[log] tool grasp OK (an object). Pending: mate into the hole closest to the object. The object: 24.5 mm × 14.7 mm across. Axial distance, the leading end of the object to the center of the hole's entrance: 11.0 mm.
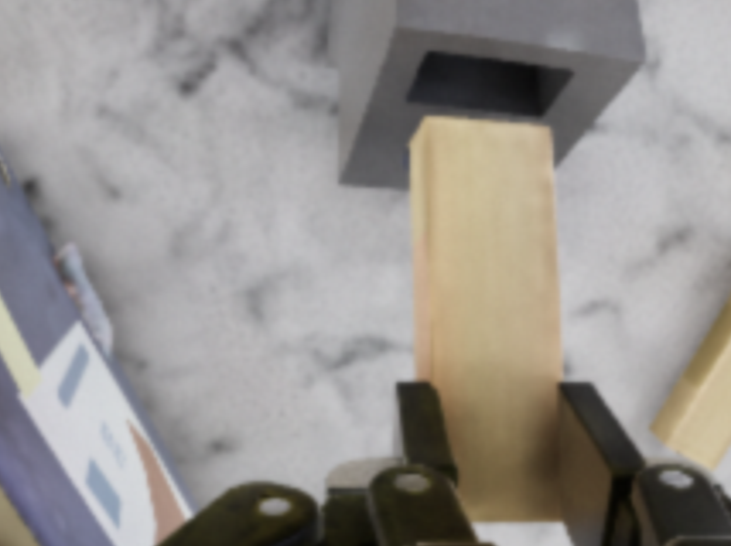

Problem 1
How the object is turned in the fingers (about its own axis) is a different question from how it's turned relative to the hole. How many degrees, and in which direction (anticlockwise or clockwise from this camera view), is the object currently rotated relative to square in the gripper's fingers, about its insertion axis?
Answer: 6.8°, clockwise
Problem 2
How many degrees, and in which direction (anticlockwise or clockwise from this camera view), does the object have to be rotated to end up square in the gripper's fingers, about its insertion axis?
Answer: 6.8°, anticlockwise
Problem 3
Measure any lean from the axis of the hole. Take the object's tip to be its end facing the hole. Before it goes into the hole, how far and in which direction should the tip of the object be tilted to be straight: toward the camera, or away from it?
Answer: 6.7° away from the camera
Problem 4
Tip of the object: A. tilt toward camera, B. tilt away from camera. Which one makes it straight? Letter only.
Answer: B
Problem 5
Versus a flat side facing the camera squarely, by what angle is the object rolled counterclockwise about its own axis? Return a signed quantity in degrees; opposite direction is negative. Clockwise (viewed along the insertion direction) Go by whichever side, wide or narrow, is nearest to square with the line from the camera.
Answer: -16.9
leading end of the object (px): (478, 133)
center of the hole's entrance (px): (488, 85)
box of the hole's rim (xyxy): [403, 50, 576, 118]
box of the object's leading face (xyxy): [408, 114, 551, 151]
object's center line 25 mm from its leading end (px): (484, 257)
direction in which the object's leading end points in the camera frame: [-0.01, -1.00, 0.02]
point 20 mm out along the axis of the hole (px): (494, 175)
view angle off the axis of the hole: 58.8°
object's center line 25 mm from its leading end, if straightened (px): (484, 252)
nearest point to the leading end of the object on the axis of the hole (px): (491, 133)
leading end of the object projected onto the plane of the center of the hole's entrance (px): (475, 85)
